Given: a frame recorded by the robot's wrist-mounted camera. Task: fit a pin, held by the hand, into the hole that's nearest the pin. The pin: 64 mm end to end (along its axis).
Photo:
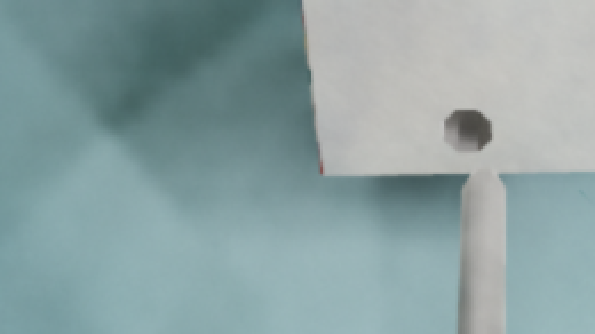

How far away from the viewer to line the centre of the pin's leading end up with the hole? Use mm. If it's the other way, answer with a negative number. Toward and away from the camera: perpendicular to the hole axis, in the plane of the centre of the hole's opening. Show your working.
Leading end at (484, 174), hole at (467, 131)
Gap along the axis ≈ 21.9 mm
Pushed straight in, it lands at (484, 78)
Its miss has a component of 53.4 px toward the viewer
Scale that way ≈ 6.84 px/mm
Offset = 53.4 / 6.84 = 7.8 mm
Answer: 7.8

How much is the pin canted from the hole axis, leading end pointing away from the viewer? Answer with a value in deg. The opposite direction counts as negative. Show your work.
Leading end at (484, 174)
20 mm back along its center line: (482, 283)
If it were straight, that would be at (484, 276)
The difference has a component of 7.0 px away from the viewer
At about 7.39 px/mm, that's 7.0 / 7.39 = 0.9 mm
Its tail end leans asin(0.9 / 20) = 3° that way, so its leading end points toward the viewer
Answer: -3

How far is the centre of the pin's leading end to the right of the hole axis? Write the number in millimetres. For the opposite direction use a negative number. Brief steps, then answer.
Leading end at (484, 174), hole at (467, 131)
Gap along the axis ≈ 21.9 mm
Pushed straight in, it lands at (484, 78)
Its miss has a component of 16.9 px to the right
Scale that way ≈ 7.78 px/mm
Offset = 16.9 / 7.78 = 2.2 mm
Answer: 2.2

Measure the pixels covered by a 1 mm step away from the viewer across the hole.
6.7

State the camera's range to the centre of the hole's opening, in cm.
22.1 cm

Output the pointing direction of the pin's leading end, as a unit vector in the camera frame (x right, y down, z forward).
[-0.03, -0.73, 0.68]

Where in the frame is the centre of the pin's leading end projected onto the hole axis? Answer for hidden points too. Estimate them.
(465, 228)
